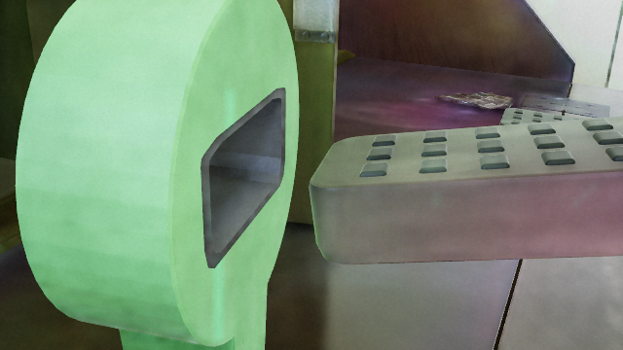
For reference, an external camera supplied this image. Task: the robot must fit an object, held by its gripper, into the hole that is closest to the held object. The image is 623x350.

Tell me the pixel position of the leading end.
(324, 194)
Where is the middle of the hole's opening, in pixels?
(250, 168)
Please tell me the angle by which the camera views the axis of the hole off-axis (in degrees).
71
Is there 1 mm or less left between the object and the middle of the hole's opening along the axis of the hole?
No
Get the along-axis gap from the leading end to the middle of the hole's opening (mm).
19.9
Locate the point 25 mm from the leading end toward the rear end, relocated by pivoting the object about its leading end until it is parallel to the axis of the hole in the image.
(424, 208)
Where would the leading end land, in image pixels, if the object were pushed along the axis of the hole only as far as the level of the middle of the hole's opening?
(250, 185)
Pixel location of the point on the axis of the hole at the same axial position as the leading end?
(325, 177)
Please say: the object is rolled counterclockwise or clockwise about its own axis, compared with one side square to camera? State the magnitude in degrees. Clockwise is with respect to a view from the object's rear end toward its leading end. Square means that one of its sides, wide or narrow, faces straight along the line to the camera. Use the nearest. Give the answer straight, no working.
19° counterclockwise
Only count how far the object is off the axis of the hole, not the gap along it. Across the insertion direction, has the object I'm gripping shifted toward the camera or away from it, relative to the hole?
It has shifted away from the camera.
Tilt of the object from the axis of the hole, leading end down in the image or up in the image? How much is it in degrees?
11° down
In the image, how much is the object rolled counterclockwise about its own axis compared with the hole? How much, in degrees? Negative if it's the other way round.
-4
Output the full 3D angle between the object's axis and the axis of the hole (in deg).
11
